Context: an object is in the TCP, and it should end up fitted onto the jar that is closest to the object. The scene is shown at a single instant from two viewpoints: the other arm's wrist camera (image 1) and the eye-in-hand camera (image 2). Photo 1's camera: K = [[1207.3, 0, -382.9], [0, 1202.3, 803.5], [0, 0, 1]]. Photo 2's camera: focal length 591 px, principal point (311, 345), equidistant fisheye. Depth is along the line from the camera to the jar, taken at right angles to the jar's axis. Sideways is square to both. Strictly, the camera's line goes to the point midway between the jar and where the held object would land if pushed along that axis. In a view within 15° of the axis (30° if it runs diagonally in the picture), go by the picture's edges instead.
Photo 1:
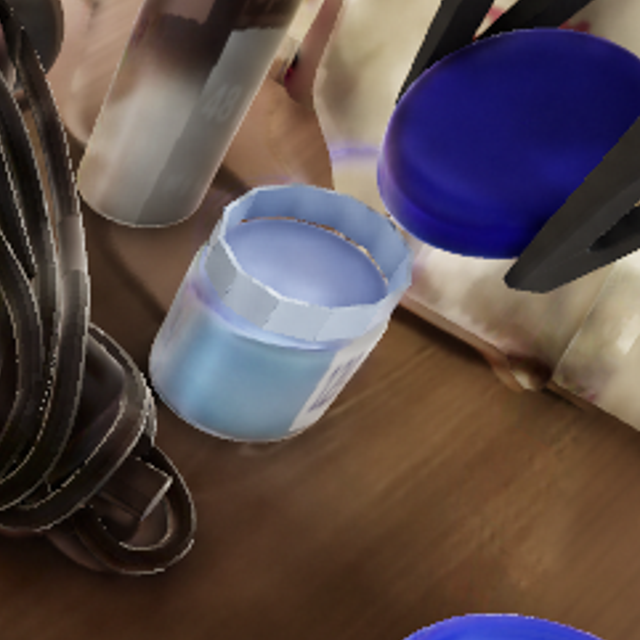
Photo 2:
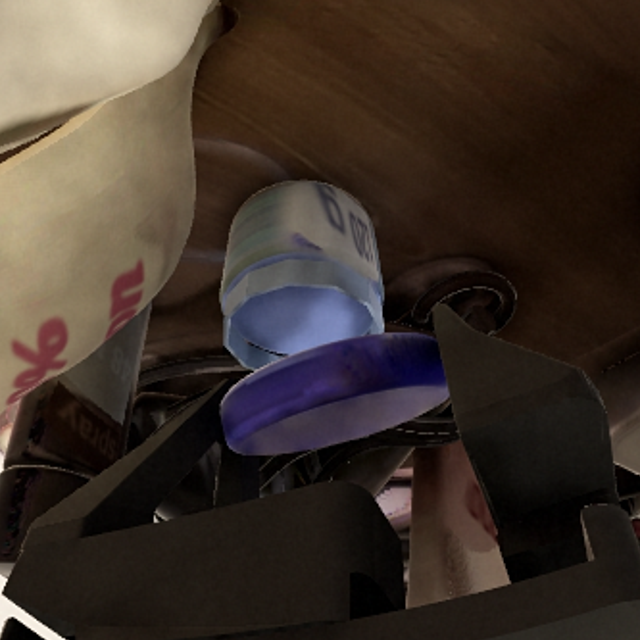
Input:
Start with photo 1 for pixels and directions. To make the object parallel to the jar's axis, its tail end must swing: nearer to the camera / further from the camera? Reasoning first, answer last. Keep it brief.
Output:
If it were straight, the object would be seen about 62° from end-on
It's seen about 44° from end-on
Its tail end leans 62 - 44 = 18° nearer to the camera, so its leading end points further from the camera
Answer: Further
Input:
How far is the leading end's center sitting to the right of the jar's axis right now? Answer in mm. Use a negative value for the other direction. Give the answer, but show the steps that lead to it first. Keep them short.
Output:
Leading end at (510, 166), jar at (316, 245)
Gap along the axis ≈ 34.8 mm
Pushed straight on, it lands at (425, 283)
Its miss has a component of 114.0 px to the right
Scale that way ≈ 3.79 px/mm
Offset = 114.0 / 3.79 = 30.1 mm
Answer: 30.1
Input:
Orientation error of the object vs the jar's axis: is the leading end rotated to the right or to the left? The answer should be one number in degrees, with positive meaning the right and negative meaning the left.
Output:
11
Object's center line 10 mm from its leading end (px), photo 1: (523, 134)
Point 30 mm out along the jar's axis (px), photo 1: (377, 144)
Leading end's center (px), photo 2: (333, 375)
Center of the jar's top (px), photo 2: (302, 337)
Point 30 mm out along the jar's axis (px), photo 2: (302, 416)
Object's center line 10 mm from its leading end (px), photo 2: (342, 412)
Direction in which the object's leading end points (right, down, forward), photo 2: [-0.23, -0.92, 0.32]
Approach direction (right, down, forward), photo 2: [-0.01, -0.80, 0.60]
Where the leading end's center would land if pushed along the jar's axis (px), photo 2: (329, 276)
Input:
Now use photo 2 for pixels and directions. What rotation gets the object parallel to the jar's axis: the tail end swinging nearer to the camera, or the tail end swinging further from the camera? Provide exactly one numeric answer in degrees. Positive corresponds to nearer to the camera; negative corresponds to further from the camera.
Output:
18
